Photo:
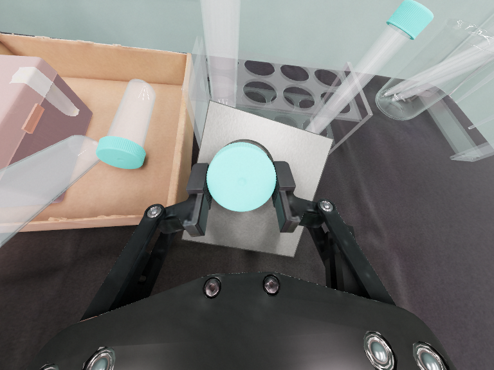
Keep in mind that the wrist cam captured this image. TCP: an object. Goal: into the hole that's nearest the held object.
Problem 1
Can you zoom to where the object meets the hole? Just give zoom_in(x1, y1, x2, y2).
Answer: zoom_in(200, 100, 320, 220)
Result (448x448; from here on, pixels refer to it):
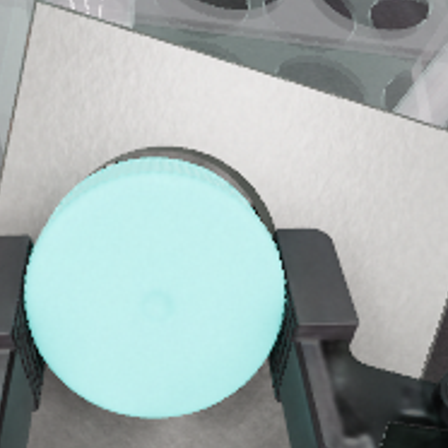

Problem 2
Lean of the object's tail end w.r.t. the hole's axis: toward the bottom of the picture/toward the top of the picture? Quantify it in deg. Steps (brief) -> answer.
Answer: Leading end at (155, 278)
10 mm back along its center line: (156, 300)
If it were straight, that would be at (161, 287)
The difference has a component of 12.6 px toward the bottom of the picture
At about 7.45 px/mm, that's 12.6 / 7.45 = 1.7 mm
Its tail end leans asin(1.7 / 10) = 10° that way, so its leading end points toward the top of the picture
Answer: Down, 10 degrees

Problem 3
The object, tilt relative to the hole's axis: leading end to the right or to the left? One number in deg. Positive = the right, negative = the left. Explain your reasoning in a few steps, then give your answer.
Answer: Leading end at (155, 278)
10 mm back along its center line: (156, 300)
If it were straight, that would be at (161, 287)
The difference has a component of 5.3 px to the left
At about 7.49 px/mm, that's 5.3 / 7.49 = 0.7 mm
Its tail end leans asin(0.7 / 10) = 4° that way, so its leading end points to the right
Answer: 4

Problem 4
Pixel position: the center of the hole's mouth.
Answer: (167, 266)

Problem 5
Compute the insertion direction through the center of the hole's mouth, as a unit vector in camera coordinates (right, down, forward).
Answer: [-0.12, -0.19, 0.97]

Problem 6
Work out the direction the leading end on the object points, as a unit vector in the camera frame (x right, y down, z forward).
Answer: [-0.05, -0.35, 0.93]

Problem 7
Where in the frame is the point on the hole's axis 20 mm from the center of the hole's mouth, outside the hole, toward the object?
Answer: (182, 281)

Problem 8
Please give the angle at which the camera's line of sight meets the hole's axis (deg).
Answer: 8 degrees

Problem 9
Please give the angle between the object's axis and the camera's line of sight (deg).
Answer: 17 degrees

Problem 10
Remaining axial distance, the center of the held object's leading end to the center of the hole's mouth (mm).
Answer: Can't tell exactly from nearly end-on: probably 10 to 21 mm. A look from the side would help.

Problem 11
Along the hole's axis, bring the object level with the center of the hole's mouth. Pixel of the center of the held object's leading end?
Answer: (149, 270)
